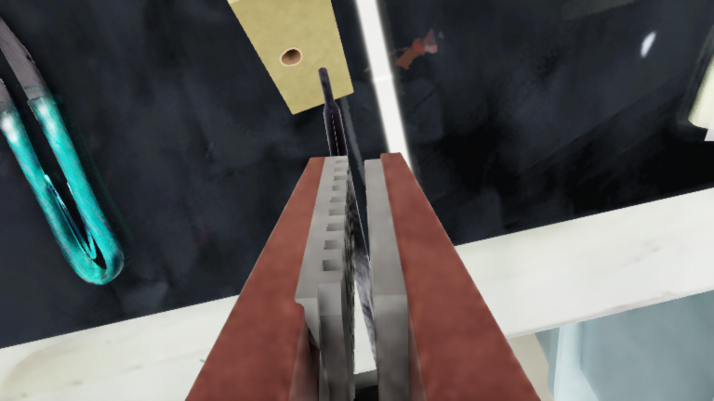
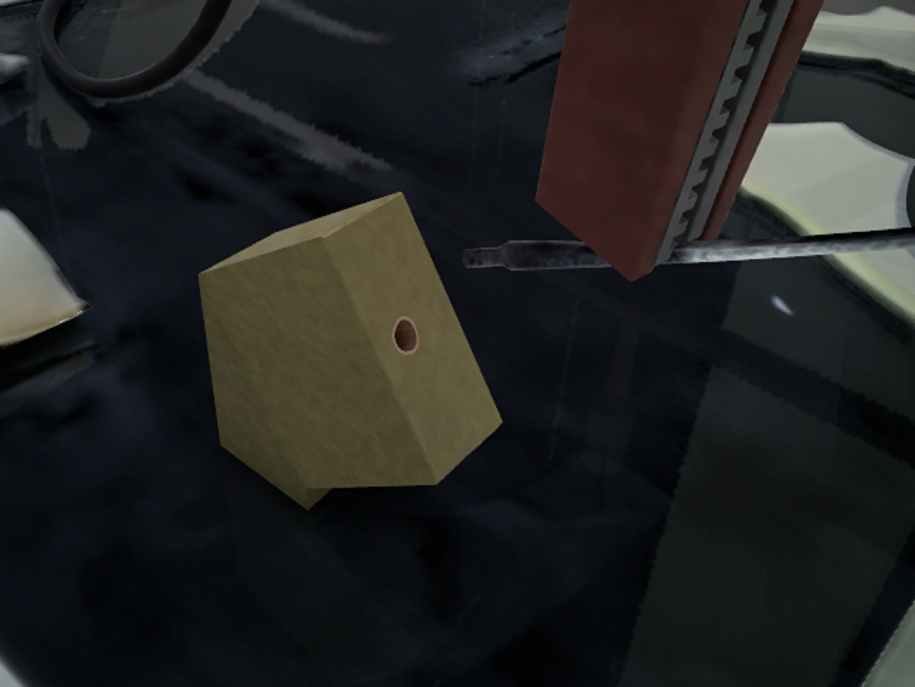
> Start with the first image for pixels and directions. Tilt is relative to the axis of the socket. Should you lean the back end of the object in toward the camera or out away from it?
toward

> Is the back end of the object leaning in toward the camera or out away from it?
away

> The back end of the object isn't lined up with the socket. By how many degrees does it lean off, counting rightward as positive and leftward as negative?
-6°

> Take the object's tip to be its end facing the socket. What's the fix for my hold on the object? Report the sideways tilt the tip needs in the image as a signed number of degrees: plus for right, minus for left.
-6°

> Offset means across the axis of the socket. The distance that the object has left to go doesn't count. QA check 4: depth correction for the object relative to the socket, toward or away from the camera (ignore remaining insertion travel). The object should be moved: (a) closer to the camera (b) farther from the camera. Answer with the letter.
b

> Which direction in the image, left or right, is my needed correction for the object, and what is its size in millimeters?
Left, 5.9 mm

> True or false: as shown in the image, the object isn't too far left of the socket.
True
